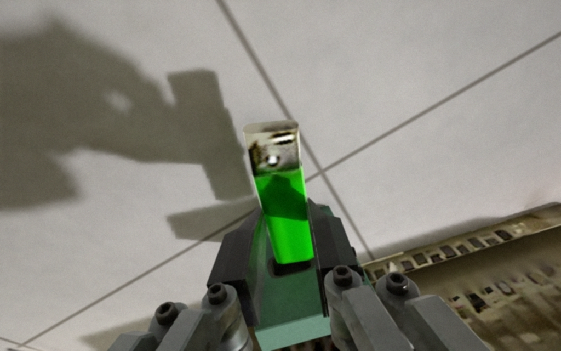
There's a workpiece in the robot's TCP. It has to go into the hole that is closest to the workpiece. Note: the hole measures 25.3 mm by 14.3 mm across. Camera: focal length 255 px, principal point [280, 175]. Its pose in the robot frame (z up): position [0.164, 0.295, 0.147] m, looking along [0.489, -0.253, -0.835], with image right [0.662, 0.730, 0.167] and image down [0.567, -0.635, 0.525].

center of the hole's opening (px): [290, 263]
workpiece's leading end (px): [294, 253]
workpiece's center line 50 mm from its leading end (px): [281, 184]
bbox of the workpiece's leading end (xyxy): [275, 243, 314, 264]
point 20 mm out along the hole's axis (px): [286, 241]
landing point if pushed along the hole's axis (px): [296, 266]
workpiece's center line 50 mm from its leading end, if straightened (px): [282, 184]
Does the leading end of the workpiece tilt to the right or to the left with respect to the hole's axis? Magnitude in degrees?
right, 1°
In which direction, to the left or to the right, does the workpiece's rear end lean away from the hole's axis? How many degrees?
left, 1°
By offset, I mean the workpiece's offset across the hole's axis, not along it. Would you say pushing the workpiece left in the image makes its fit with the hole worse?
No
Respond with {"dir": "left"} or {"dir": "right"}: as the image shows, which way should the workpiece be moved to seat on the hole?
{"dir": "left"}
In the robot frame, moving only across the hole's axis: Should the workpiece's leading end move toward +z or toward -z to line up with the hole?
-z
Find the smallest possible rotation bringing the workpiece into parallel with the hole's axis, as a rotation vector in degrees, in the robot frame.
[0, 0, -1]
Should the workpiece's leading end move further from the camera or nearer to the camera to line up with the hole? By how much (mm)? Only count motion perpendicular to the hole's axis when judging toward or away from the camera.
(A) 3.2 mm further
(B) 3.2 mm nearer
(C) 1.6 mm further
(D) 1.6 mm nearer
A
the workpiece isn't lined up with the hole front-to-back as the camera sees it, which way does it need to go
back, away from the camera
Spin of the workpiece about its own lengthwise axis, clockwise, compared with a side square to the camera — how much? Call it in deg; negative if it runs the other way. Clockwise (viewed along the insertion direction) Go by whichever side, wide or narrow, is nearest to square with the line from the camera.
3
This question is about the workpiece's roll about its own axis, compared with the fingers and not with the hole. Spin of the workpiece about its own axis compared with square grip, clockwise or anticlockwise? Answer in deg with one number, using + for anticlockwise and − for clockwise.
3
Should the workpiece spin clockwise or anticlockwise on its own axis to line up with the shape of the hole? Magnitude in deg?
anticlockwise, 7°
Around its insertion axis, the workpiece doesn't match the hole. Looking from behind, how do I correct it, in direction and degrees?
Counter-clockwise by 7°
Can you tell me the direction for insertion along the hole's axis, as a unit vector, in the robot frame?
[0.83, -0.56, 0.00]
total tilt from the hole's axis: 1°
